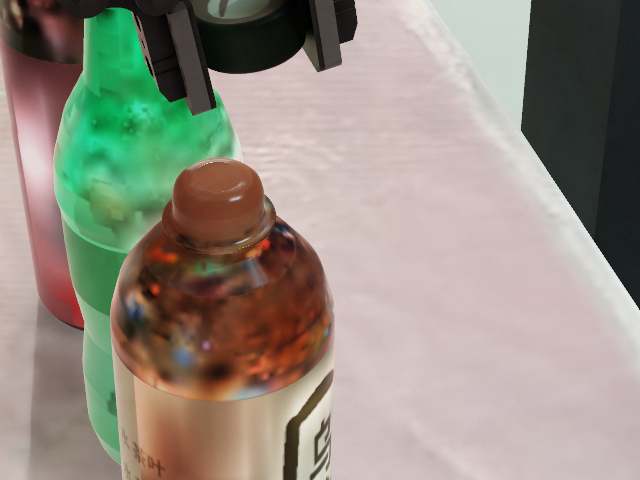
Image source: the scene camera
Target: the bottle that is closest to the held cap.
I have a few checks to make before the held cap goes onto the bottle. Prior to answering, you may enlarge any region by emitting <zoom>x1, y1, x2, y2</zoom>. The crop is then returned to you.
<zoom>70, 0, 370, 300</zoom>
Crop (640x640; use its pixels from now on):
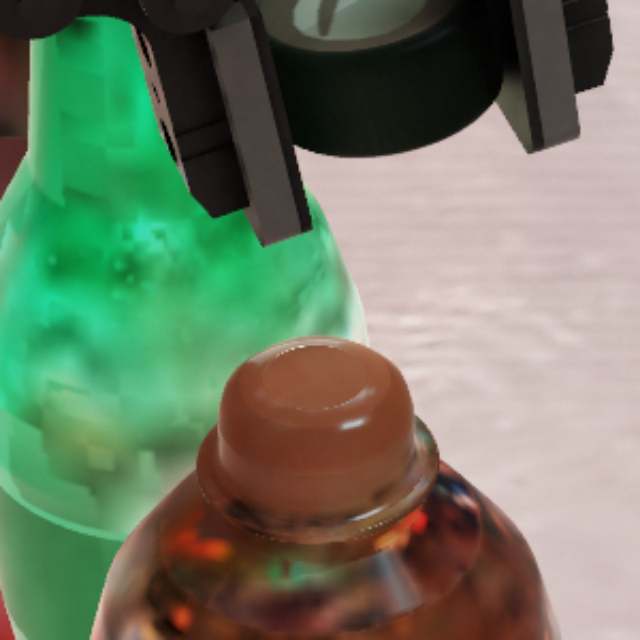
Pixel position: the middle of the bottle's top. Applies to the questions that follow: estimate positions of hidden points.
[314, 377]
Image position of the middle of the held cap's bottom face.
[387, 101]
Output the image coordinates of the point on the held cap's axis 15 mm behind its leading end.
[364, 2]
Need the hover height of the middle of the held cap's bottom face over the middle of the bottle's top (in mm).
36 mm
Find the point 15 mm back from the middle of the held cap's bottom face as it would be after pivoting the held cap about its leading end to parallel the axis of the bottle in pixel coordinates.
[384, 2]
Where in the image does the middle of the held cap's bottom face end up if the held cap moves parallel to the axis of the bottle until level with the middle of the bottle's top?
[393, 327]
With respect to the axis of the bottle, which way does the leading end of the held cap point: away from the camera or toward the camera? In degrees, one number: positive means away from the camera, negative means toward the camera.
-3
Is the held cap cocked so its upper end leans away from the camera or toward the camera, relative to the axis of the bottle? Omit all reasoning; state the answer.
away
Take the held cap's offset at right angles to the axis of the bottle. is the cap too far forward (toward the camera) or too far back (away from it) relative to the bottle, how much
too far back, 10 mm
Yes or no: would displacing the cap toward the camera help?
Yes
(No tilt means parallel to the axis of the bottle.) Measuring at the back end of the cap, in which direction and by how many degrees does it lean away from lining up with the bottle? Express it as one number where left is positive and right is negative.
+10°
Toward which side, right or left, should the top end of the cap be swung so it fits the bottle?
right
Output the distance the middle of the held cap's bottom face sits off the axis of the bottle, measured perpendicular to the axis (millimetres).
15 mm
